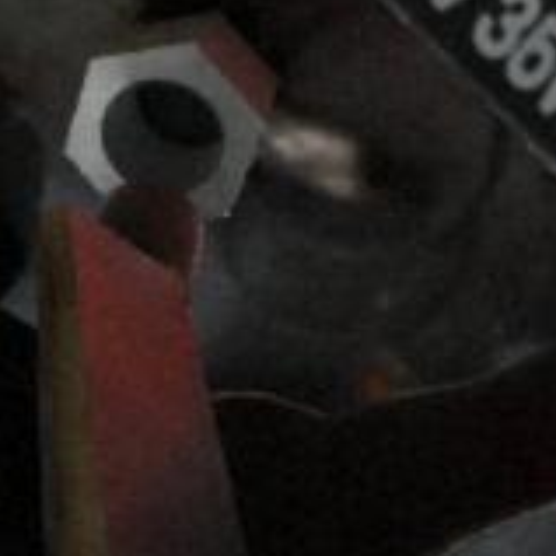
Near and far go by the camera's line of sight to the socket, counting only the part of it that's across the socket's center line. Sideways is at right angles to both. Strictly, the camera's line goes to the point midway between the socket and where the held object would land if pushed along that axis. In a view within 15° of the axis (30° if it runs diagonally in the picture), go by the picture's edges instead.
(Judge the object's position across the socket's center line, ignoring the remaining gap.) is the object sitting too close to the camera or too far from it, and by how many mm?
too far from the camera, 10.7 mm

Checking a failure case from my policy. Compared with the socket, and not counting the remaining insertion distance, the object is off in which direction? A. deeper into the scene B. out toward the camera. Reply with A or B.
A

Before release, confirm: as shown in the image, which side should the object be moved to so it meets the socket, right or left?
Left

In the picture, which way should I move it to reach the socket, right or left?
left

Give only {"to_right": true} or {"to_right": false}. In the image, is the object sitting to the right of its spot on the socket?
{"to_right": true}
